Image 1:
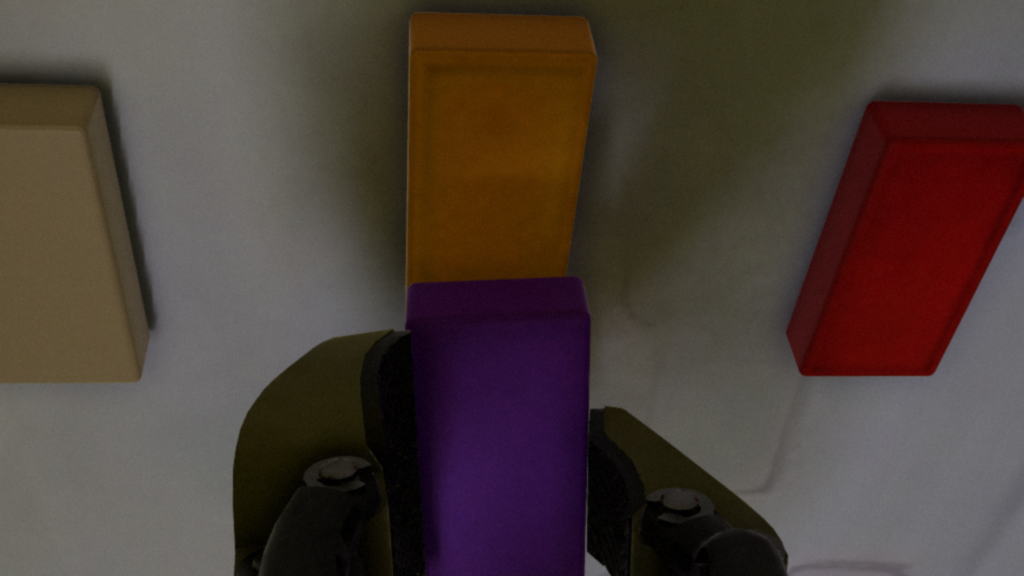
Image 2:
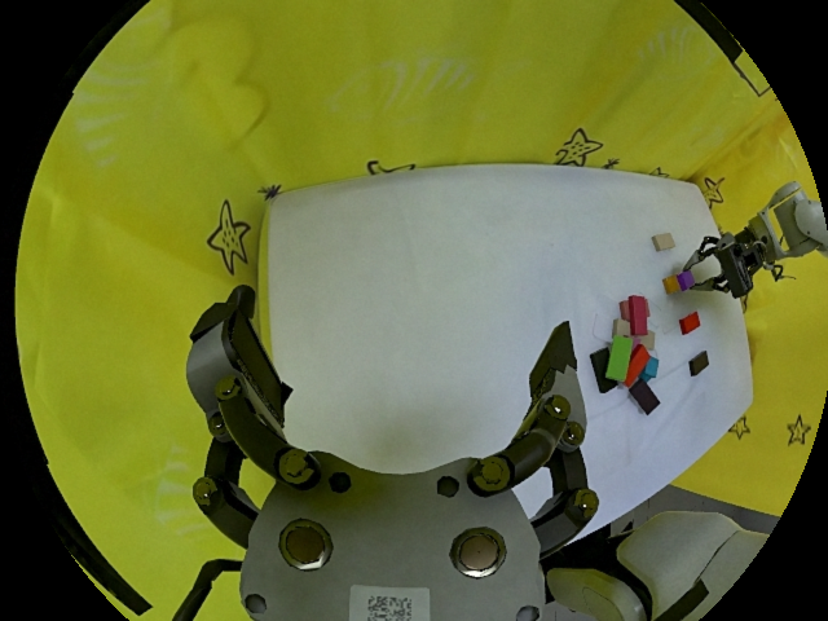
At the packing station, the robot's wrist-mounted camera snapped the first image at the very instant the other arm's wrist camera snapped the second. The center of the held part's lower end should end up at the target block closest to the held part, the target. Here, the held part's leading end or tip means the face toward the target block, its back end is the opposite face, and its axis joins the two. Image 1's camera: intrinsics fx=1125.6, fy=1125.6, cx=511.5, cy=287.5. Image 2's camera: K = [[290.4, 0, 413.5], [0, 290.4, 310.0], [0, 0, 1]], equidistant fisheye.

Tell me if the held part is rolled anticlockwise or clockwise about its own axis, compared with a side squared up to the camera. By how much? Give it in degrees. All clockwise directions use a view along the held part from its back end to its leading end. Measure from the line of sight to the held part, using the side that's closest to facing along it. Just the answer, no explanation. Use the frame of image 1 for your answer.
clockwise, 2 degrees

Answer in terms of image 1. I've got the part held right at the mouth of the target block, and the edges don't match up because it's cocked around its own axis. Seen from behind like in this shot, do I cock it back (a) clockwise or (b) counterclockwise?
a

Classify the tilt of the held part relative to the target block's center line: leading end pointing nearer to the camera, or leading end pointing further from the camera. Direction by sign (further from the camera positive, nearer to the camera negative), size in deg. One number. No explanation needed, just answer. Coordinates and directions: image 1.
13

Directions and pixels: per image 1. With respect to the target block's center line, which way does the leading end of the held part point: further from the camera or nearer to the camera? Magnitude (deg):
further, 13 degrees

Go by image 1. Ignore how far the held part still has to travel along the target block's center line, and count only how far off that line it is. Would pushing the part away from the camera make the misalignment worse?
Yes

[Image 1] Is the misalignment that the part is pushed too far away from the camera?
Yes
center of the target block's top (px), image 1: (488, 269)
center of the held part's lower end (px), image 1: (498, 420)
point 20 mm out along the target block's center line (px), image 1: (495, 350)
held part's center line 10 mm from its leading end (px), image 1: (501, 456)
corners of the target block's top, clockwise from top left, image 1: (408, 50), (601, 54), (546, 428), (403, 430)
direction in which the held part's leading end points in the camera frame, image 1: [-0.06, -0.51, 0.86]
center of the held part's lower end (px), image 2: (683, 280)
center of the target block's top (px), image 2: (680, 280)
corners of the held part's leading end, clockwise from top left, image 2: (675, 276), (684, 270), (690, 285), (681, 292)
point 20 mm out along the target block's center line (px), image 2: (687, 277)
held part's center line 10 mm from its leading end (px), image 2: (687, 278)
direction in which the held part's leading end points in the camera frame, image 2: [-0.23, 0.28, 0.93]
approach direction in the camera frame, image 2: [-0.03, 0.20, 0.98]
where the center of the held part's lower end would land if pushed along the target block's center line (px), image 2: (676, 283)
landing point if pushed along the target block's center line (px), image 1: (491, 342)

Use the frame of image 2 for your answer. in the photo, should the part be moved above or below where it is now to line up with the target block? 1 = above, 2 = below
1

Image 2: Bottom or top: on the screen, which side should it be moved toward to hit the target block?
top
